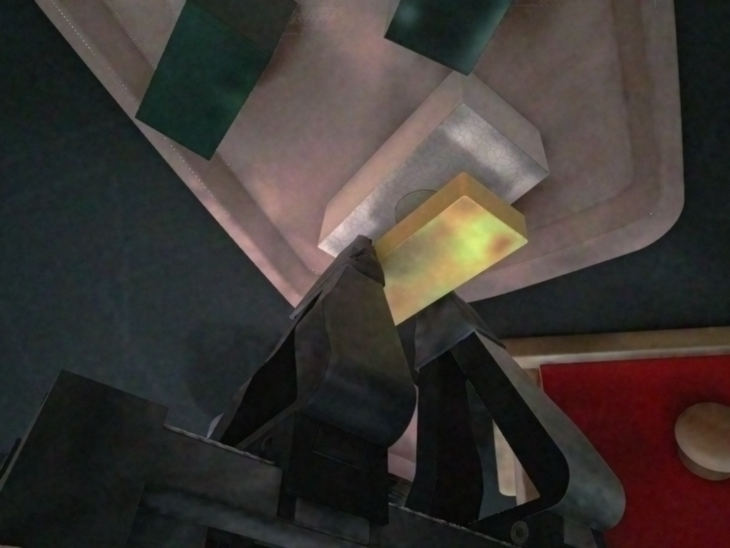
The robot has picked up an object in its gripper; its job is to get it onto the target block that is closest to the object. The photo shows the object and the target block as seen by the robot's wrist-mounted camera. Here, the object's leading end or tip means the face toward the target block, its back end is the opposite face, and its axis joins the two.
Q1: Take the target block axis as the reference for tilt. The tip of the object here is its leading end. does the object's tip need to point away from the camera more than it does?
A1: yes

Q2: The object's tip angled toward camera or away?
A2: toward

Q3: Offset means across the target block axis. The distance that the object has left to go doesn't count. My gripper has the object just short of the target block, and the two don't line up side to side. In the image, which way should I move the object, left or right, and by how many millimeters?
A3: Right, 5.8 mm

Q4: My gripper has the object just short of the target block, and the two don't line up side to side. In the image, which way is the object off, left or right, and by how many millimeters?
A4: Left, 5.8 mm

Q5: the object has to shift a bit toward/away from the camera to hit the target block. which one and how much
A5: toward, 9.5 mm

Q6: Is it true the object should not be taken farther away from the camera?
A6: Yes
